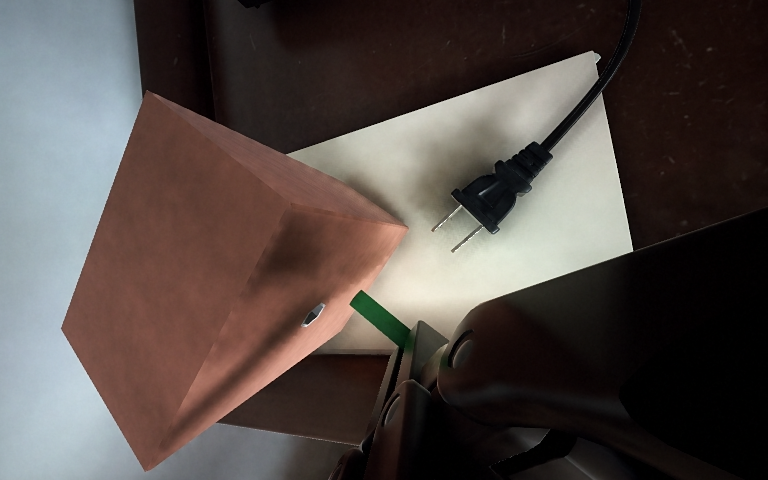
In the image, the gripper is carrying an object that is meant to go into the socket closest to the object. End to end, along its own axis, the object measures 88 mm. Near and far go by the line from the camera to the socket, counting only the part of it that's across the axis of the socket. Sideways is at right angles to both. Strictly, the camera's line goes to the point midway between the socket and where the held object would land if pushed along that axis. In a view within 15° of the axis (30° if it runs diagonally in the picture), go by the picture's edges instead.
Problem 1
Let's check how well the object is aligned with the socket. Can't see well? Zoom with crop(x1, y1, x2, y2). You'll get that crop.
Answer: crop(270, 230, 410, 370)
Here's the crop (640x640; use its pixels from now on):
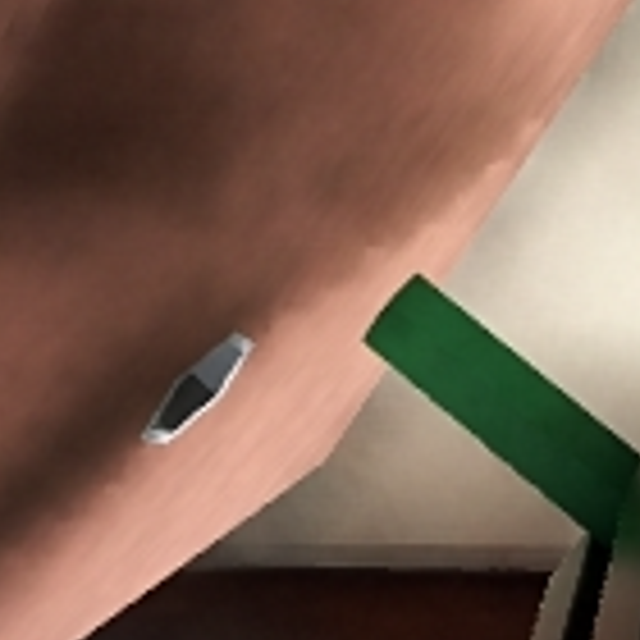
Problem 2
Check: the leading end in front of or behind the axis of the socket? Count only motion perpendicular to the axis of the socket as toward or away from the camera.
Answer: Behind
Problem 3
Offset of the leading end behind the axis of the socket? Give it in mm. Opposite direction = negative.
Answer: 4.0
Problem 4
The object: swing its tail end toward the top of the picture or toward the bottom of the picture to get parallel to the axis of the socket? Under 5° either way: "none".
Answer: none
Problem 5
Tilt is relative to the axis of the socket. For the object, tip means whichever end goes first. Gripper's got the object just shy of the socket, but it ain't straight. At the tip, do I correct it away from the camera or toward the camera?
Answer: Away
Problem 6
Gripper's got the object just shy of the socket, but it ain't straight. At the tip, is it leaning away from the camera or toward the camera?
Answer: Toward
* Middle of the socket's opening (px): (199, 389)
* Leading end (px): (389, 307)
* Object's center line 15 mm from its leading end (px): (536, 429)
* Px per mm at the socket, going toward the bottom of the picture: 14.6
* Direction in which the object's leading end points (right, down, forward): [-0.78, -0.59, 0.18]
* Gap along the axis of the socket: 6.0 mm
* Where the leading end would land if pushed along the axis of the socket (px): (335, 260)
